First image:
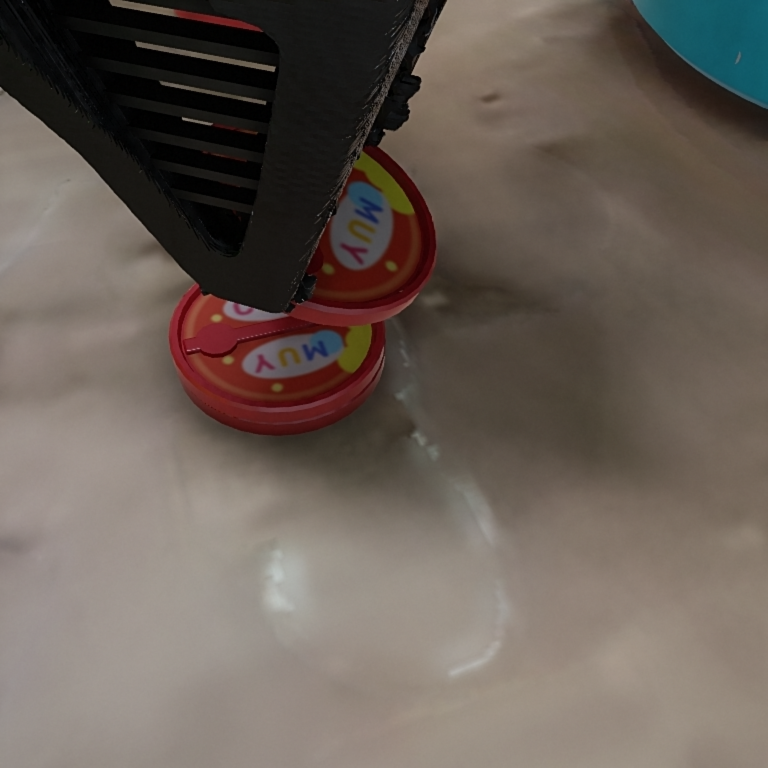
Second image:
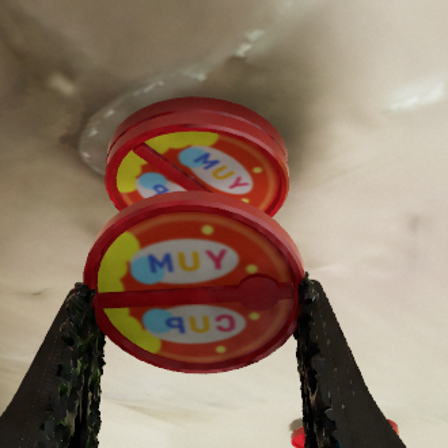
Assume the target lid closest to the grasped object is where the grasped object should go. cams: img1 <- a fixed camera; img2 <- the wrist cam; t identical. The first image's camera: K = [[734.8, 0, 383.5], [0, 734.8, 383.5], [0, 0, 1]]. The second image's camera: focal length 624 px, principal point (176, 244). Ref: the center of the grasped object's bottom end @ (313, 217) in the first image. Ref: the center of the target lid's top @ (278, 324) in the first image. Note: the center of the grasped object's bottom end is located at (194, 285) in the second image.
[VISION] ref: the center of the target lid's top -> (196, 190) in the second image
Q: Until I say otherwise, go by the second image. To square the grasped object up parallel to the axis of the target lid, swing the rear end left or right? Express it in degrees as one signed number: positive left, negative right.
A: -2
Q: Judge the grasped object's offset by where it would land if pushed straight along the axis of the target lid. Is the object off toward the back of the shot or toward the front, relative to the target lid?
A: Toward the front
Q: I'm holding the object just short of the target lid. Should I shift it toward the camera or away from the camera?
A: I should shift it away from the camera.
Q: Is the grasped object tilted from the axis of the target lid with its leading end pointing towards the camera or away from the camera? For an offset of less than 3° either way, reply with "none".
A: Away
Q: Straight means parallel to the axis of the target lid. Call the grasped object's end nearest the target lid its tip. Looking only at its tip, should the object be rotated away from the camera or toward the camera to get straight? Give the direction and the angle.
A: Toward the camera, 21°
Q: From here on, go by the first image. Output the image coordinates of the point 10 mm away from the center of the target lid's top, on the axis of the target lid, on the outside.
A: (276, 293)
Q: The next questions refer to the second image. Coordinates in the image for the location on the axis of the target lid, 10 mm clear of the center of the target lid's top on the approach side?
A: (194, 220)
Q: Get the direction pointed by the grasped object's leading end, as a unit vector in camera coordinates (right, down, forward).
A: [0.09, -0.58, 0.81]
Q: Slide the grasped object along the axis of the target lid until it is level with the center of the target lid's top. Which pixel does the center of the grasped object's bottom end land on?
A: (199, 167)
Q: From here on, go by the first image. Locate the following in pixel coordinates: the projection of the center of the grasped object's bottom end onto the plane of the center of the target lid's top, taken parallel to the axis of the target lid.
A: (314, 339)
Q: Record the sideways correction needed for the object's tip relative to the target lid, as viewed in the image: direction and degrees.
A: Right, 20°
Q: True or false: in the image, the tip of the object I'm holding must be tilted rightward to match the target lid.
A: True
